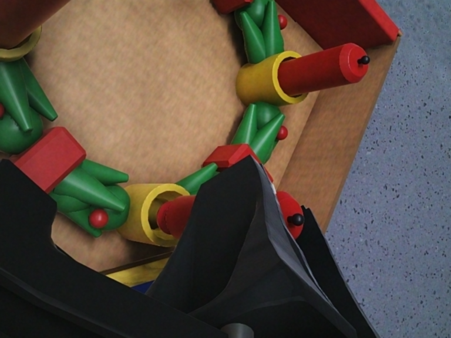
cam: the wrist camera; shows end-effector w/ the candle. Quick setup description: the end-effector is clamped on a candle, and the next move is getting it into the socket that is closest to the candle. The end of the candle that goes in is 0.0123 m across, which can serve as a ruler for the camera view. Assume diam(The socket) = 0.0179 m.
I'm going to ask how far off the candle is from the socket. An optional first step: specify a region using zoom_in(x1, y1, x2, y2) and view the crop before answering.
zoom_in(110, 180, 220, 290)
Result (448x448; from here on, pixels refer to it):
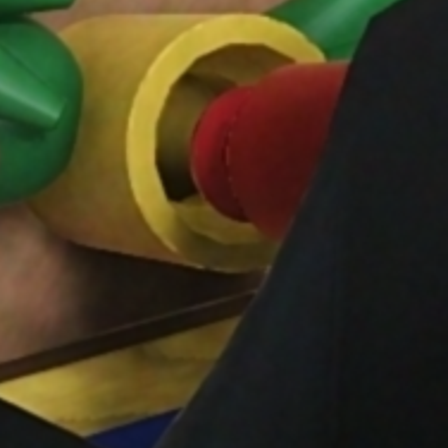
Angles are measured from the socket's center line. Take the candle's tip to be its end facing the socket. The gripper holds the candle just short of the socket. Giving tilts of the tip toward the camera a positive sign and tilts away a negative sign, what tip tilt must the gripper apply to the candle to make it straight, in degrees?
-3°
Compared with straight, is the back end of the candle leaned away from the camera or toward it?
Away from the camera
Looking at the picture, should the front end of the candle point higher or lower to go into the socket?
higher
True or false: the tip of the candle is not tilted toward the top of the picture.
True
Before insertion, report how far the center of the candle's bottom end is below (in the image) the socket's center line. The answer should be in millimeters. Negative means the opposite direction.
+1.0
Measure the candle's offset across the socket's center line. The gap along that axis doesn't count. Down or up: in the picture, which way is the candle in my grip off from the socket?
down
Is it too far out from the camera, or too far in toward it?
Too far in toward the camera, 2.7 mm.
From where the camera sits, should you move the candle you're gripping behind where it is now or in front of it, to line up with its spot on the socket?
Behind
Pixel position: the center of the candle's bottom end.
(240, 153)
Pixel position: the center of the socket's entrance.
(244, 143)
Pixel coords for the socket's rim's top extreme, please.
(254, 43)
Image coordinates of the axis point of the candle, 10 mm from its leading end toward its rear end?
(303, 154)
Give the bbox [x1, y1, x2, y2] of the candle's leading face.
[183, 87, 295, 221]
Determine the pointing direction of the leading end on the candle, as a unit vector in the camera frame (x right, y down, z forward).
[-0.63, 0.06, 0.77]
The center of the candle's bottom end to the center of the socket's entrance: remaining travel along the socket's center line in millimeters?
4.3 mm
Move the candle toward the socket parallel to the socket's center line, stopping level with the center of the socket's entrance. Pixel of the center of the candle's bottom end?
(217, 151)
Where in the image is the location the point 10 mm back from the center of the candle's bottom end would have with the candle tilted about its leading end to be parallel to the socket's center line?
(297, 159)
